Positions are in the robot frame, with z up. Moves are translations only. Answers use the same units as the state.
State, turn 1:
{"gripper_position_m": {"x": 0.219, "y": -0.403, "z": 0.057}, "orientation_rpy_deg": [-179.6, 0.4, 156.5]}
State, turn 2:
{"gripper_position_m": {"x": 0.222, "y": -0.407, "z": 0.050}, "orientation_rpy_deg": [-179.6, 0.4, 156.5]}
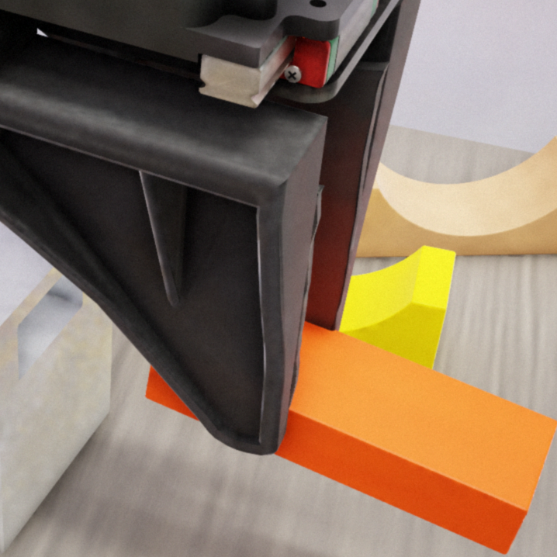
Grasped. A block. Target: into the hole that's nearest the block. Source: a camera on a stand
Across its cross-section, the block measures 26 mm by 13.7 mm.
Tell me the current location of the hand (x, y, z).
{"x": 0.222, "y": -0.407, "z": 0.050}
